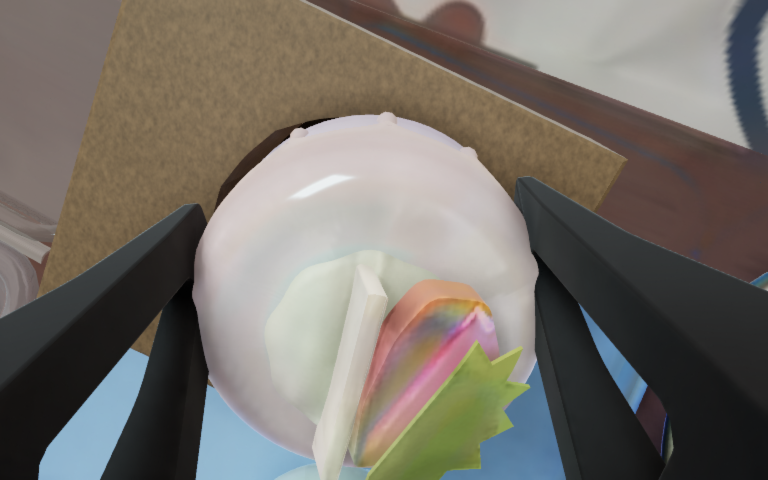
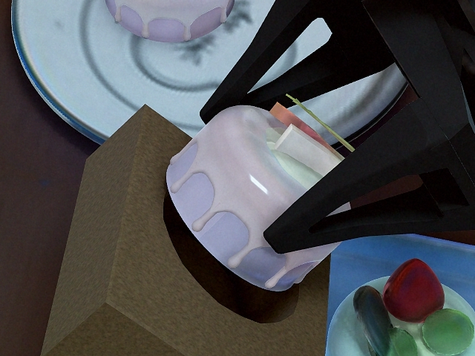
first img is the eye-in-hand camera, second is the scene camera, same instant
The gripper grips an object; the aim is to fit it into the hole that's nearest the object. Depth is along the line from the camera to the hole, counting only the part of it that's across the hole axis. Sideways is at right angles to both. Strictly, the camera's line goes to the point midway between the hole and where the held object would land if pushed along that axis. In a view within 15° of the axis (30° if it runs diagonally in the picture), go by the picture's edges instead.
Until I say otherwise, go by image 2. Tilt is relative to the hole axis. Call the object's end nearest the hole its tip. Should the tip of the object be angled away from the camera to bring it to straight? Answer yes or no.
yes
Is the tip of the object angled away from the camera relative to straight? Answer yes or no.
no
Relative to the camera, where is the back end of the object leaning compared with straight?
Away from the camera
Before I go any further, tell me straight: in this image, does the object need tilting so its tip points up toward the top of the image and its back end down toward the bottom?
Yes
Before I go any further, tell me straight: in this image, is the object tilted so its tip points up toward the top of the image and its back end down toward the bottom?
No
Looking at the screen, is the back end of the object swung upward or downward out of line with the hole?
upward
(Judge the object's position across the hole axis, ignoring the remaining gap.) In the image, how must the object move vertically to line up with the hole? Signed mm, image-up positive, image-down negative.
-7 mm
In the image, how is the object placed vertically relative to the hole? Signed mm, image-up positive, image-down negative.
+7 mm
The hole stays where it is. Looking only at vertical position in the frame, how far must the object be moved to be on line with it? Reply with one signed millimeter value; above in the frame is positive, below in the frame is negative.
-7 mm
